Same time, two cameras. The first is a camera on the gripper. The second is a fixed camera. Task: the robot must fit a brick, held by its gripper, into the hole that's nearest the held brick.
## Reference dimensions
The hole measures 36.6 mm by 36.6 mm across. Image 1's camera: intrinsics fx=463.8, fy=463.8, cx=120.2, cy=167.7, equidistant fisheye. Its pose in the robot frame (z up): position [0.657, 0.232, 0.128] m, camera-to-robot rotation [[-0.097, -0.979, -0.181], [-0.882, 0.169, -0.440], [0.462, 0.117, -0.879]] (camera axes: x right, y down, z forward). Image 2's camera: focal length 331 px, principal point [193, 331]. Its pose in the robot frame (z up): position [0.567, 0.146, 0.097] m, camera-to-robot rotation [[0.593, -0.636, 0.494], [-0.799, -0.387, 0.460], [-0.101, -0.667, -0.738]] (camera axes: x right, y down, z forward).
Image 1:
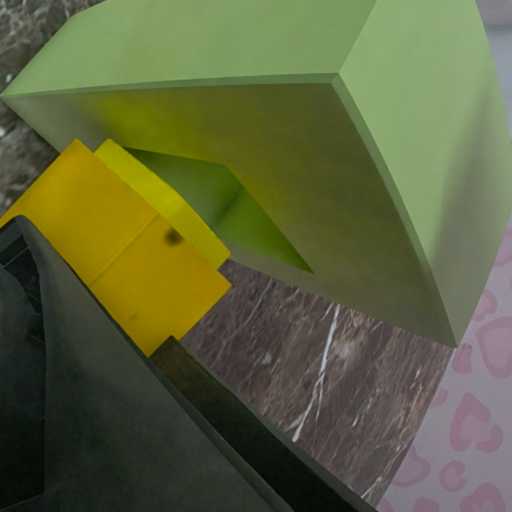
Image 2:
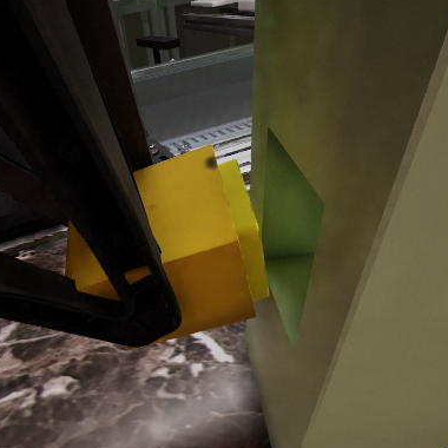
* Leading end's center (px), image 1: [170, 195]
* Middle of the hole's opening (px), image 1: [215, 208]
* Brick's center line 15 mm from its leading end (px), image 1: [119, 248]
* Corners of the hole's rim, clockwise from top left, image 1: [119, 145], [225, 164], [316, 274], [209, 234]
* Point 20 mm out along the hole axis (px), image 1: [160, 285]
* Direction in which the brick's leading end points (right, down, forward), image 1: [0.69, -0.72, 0.04]
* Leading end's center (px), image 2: [253, 231]
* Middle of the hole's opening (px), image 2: [281, 241]
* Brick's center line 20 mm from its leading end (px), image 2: [179, 253]
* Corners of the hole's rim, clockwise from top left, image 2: [268, 125], [325, 204], [294, 352], [260, 259]
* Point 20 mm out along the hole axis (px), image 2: [194, 253]
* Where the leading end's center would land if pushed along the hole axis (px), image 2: [270, 228]
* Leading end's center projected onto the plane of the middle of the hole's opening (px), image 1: [182, 179]
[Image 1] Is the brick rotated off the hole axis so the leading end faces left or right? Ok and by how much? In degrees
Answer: 7.6 degrees right
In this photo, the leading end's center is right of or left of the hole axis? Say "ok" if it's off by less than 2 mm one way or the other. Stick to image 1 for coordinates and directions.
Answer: Left
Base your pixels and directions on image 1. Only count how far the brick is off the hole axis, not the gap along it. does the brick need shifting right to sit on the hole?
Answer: yes
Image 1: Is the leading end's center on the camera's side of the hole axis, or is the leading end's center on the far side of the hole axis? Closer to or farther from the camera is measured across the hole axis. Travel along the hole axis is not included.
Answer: Camera's side
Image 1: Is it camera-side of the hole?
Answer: Yes.
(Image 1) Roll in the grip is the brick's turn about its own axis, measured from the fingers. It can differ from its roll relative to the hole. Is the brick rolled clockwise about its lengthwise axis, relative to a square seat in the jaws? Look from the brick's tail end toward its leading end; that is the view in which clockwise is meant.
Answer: Yes
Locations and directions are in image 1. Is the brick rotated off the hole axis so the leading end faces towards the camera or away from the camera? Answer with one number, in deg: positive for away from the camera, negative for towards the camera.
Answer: -8.8
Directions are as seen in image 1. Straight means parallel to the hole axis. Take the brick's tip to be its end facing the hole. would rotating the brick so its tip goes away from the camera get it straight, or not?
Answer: yes
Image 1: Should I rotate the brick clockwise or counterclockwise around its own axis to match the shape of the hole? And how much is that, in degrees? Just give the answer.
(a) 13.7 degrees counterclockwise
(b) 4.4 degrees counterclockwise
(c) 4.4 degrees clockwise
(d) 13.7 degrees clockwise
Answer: a
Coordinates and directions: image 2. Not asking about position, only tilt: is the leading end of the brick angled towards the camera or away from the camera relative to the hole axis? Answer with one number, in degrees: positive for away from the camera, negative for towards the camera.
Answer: -7.3
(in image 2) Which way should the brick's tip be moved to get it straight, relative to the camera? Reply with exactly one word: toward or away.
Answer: away
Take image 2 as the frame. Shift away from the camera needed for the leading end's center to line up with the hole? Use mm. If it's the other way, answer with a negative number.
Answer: -9.4
